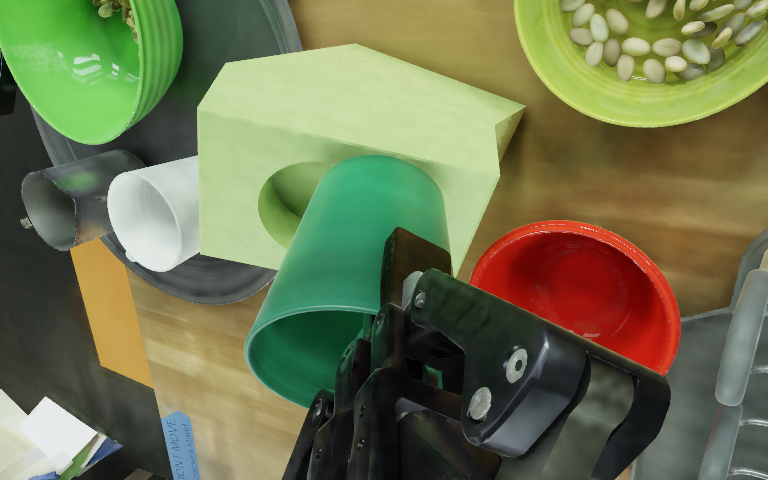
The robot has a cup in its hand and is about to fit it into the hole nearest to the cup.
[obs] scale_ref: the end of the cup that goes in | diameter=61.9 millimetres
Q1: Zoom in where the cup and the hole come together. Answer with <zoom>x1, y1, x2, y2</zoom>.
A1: <zoom>50, 20, 480, 450</zoom>
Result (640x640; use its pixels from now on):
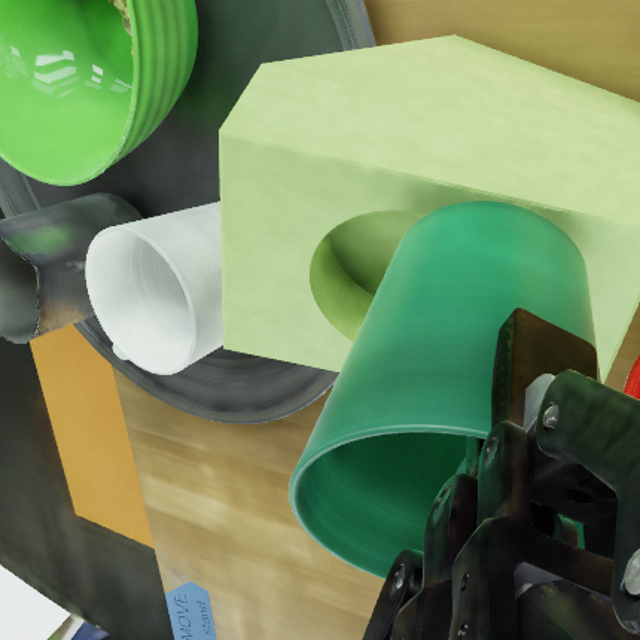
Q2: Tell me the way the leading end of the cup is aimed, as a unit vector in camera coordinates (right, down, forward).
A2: [0.10, -0.74, 0.66]
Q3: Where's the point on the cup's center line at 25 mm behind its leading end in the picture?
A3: (481,335)
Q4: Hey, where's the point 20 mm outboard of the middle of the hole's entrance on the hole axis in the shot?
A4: (395,333)
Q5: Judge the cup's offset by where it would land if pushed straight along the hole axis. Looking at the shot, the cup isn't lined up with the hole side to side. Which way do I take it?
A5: Left
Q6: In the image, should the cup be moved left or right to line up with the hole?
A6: Left
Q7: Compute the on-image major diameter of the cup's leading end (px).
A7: 190
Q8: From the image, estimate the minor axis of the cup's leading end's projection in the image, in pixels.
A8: 136
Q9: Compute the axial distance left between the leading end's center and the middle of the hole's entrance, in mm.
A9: 11.9
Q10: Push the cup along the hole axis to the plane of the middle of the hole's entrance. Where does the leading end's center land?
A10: (494,247)
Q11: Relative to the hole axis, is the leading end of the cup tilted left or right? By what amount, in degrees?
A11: 0°
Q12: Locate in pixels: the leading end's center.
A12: (491,271)
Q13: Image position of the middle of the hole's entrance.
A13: (406,291)
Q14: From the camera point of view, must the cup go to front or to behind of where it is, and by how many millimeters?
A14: To behind, 24.6 mm
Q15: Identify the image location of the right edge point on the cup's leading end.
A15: (583,290)
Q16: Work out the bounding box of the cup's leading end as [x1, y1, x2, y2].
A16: [397, 197, 586, 334]
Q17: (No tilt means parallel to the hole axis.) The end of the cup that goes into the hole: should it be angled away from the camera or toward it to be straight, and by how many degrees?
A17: Away from the camera, 5°
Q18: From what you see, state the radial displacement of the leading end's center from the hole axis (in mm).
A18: 34.5
